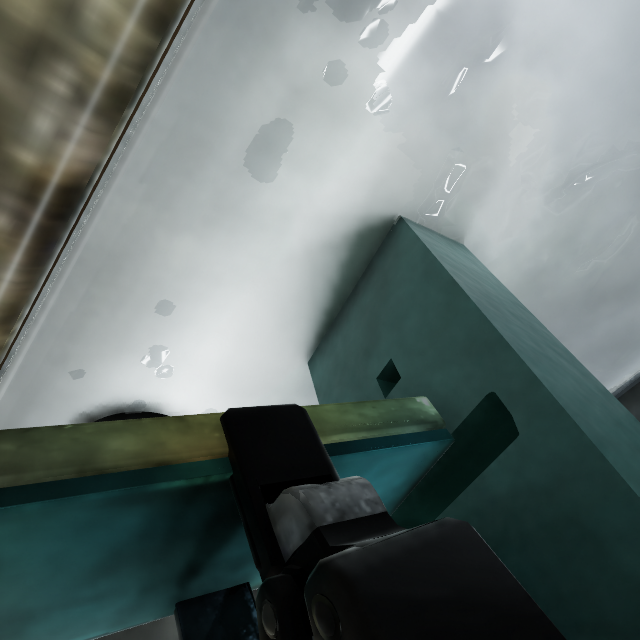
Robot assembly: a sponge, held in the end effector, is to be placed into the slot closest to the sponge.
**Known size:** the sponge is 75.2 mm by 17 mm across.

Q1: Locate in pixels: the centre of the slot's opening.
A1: x=437, y=482
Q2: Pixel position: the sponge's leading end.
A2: x=388, y=484
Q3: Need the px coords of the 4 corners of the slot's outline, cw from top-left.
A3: x=492, y=388, x=523, y=431, x=388, y=565, x=373, y=519
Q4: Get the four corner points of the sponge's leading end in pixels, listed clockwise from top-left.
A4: x=428, y=394, x=459, y=437, x=355, y=559, x=337, y=518
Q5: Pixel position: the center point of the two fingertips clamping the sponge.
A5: x=219, y=475
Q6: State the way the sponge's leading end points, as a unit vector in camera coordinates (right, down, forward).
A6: [0.84, 0.03, 0.54]
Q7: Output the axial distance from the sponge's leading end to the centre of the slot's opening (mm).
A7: 16.3
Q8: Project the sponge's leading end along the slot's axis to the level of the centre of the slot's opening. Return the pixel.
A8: x=424, y=489
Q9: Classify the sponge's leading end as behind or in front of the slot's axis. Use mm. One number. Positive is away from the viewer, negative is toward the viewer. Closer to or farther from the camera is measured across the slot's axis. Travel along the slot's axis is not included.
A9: +6.3
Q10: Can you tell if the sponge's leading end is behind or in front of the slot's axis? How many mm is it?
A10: 6.3 mm behind
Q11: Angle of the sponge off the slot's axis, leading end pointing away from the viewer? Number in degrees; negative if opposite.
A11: +3
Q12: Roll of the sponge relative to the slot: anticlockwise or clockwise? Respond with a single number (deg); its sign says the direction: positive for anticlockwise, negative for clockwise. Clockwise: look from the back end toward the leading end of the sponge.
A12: -2
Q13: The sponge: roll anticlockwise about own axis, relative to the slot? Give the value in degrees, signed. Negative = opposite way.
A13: -2
